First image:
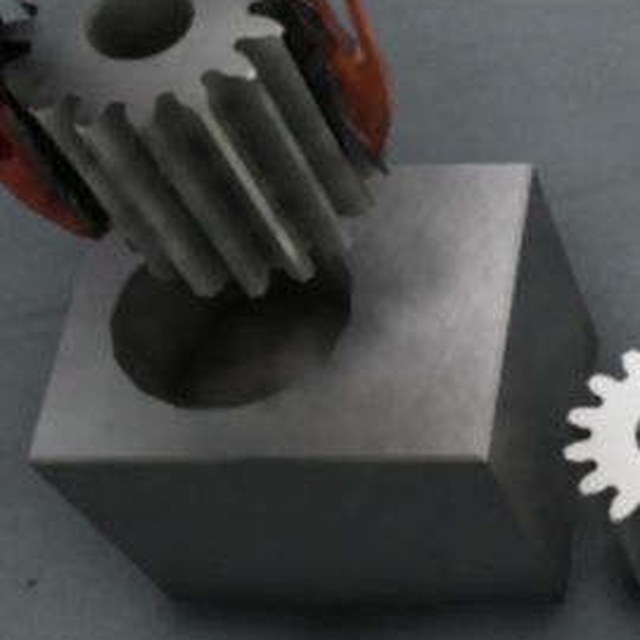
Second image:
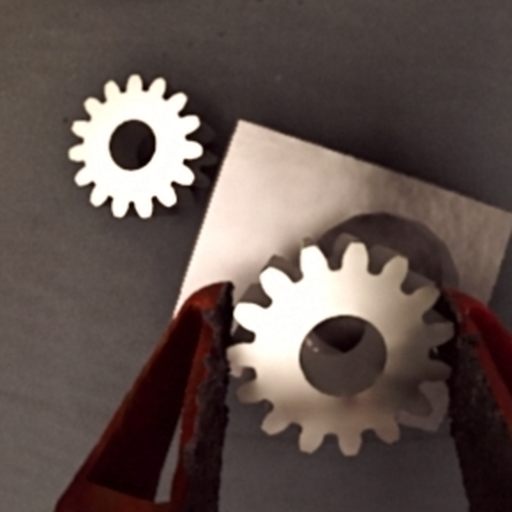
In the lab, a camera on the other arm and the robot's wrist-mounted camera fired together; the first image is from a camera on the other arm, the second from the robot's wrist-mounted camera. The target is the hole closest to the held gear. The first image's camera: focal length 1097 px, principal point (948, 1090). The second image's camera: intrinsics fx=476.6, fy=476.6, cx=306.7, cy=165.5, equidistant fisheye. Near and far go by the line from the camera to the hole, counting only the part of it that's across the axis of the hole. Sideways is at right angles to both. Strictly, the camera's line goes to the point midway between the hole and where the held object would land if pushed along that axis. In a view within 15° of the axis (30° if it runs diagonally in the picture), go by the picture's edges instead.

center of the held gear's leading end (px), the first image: (253, 199)
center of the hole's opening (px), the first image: (231, 309)
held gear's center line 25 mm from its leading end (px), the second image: (342, 356)
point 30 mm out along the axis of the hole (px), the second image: (404, 322)
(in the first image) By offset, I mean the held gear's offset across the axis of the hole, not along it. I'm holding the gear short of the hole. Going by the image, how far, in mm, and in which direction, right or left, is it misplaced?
13.5 mm, right
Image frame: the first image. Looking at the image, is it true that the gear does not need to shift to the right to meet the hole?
Yes
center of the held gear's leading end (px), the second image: (333, 324)
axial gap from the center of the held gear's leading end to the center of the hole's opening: 12.8 mm
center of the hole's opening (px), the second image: (379, 295)
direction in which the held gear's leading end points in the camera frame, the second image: [-0.01, 0.09, 1.00]
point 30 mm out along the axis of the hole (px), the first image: (99, 123)
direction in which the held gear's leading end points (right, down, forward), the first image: [0.03, 0.24, 0.97]
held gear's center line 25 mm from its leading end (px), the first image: (141, 22)
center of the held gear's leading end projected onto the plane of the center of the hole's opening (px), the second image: (329, 312)
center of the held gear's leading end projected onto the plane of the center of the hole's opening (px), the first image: (299, 273)
